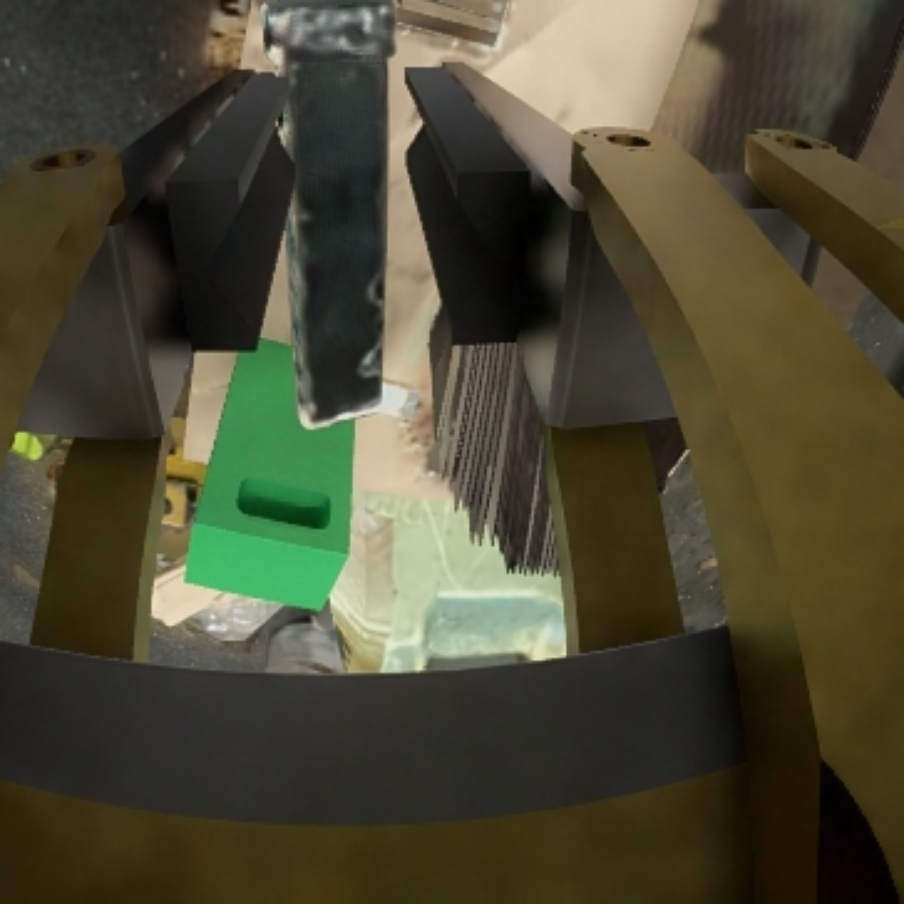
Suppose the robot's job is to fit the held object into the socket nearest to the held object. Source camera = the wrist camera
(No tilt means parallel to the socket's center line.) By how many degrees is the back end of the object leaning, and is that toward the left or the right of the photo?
15°, toward the left.
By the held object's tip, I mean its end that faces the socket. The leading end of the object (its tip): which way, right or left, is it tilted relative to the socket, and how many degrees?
Right, 15°
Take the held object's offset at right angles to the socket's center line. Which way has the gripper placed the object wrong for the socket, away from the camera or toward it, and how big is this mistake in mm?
Away from the camera, 4.9 mm.
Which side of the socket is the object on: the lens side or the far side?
the far side
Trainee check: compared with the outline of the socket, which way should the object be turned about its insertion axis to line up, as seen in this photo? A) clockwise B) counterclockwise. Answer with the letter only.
A
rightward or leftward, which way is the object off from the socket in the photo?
rightward
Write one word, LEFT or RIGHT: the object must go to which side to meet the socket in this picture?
LEFT
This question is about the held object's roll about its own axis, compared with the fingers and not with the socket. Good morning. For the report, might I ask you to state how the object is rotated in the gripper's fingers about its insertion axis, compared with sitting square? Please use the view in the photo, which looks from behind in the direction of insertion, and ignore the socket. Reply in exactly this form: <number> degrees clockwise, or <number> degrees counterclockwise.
19 degrees counterclockwise
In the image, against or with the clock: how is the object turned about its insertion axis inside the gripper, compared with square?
against the clock
